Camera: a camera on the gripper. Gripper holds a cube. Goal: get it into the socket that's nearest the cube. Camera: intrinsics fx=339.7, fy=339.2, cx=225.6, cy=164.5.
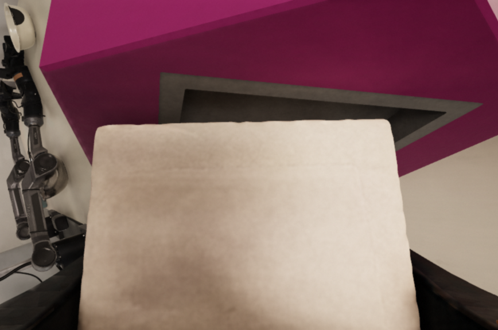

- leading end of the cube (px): x=239, y=160
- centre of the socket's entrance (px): x=278, y=151
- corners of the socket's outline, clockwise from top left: x=185, y=88, x=448, y=112, x=325, y=182, x=170, y=177
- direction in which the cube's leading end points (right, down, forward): [-0.02, -0.97, 0.25]
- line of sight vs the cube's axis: 74.6°
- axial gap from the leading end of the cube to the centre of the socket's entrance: 4.1 mm
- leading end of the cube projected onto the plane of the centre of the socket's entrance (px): x=238, y=150

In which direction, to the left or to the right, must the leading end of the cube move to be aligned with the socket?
right

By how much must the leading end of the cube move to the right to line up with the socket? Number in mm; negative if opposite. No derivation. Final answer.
15.6

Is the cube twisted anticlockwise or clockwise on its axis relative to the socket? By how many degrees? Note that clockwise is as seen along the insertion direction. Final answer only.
12.4° anticlockwise

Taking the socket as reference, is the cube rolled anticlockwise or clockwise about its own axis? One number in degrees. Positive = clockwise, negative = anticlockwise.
-12.4

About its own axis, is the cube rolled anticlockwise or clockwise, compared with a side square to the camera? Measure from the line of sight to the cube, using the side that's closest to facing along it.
clockwise

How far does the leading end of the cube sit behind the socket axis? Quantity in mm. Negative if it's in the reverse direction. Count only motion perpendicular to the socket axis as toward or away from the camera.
-4.3

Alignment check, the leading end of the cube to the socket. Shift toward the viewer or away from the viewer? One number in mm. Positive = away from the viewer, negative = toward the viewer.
4.3

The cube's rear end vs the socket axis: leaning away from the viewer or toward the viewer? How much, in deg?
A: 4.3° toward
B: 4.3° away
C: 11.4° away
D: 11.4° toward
B

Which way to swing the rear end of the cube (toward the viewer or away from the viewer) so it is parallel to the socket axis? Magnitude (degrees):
4.3° toward
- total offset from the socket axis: 16.2 mm
